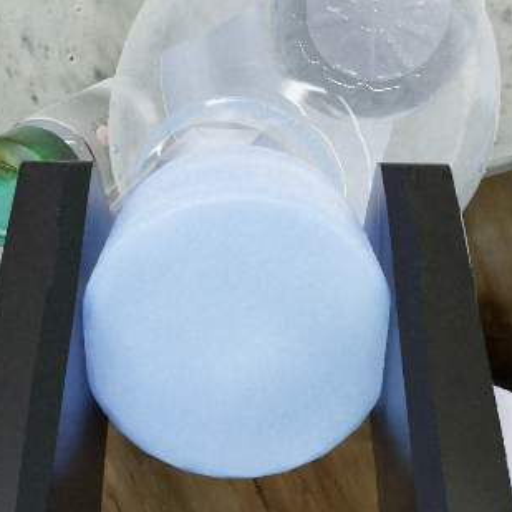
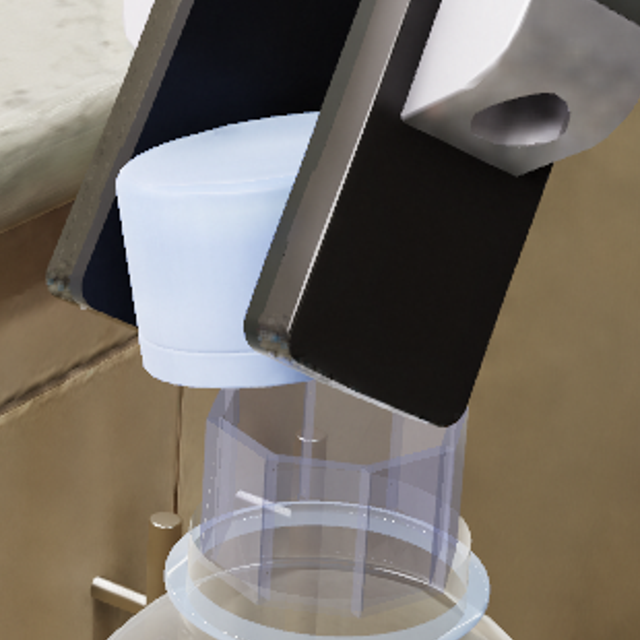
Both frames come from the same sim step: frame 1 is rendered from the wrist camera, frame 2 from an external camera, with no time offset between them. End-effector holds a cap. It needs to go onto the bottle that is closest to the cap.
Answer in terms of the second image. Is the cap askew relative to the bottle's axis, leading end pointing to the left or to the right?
right

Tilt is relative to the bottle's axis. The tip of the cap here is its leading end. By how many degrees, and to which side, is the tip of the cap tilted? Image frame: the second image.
12° to the right

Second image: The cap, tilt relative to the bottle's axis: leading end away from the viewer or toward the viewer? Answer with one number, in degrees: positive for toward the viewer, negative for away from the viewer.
9

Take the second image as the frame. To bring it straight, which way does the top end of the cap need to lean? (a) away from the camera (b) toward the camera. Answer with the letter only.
b

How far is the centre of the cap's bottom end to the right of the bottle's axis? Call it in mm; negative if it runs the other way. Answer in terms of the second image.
-3.7

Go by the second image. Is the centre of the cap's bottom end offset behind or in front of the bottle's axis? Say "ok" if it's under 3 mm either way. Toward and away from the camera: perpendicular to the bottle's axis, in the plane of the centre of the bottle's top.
behind

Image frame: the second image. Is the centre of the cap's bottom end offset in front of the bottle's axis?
no
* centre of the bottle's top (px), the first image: (198, 252)
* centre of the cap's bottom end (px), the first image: (237, 273)
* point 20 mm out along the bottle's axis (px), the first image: (139, 333)
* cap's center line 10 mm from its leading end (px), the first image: (238, 308)
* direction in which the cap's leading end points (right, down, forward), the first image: [-0.02, -0.29, 0.96]
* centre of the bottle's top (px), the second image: (338, 412)
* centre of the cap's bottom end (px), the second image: (303, 339)
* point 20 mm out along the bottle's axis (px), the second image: (352, 212)
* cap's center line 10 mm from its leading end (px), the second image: (286, 236)
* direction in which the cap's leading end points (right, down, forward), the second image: [0.15, 0.96, 0.25]
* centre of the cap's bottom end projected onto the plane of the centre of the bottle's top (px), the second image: (300, 387)
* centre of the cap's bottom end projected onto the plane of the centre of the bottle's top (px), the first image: (248, 256)

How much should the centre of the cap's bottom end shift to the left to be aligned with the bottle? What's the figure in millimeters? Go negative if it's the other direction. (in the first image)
6.2
